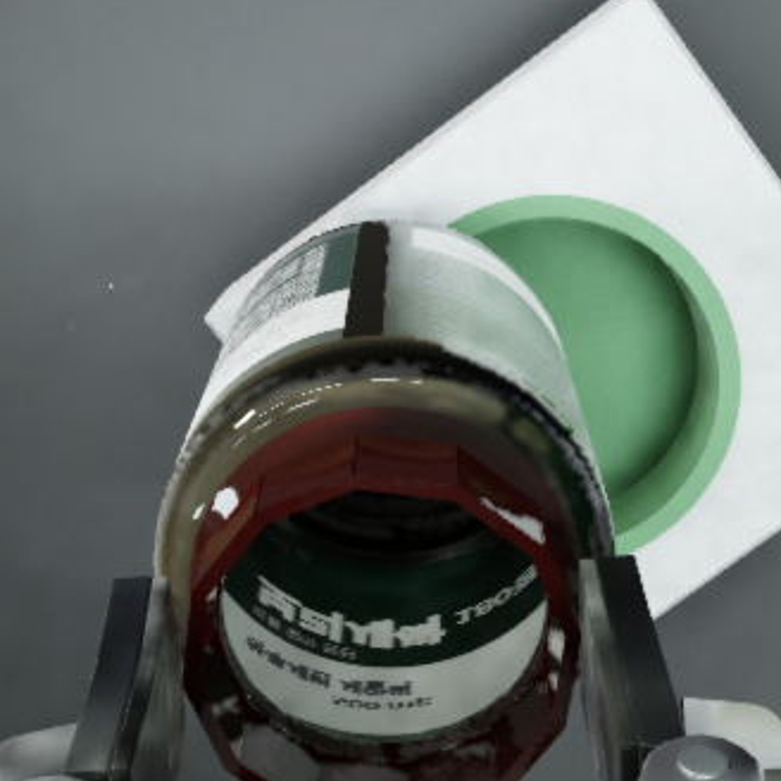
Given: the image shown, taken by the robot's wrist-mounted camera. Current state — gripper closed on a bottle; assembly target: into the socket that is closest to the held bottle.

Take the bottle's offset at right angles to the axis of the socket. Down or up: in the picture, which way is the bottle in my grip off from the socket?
up
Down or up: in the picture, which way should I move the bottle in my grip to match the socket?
down
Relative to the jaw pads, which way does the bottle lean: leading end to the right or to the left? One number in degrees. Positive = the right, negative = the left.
1
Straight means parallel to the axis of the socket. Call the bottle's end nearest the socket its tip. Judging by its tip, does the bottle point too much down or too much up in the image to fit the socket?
up
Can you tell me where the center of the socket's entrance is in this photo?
(550, 387)
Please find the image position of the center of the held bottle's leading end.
(394, 381)
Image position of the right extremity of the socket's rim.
(719, 386)
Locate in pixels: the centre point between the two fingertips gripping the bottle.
(382, 626)
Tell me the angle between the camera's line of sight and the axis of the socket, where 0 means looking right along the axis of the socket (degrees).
12
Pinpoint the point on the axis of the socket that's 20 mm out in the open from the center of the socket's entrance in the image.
(559, 409)
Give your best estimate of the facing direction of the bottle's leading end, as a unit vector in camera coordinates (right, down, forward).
[-0.03, -0.29, 0.96]
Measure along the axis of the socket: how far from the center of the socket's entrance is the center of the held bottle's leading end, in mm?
Hard to tell when looking along the axis: roughly 0 to 23 mm. A side view would settle it.
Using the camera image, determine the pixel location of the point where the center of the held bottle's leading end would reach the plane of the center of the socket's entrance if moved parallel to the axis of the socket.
(394, 375)
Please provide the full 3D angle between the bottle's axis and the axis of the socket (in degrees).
6
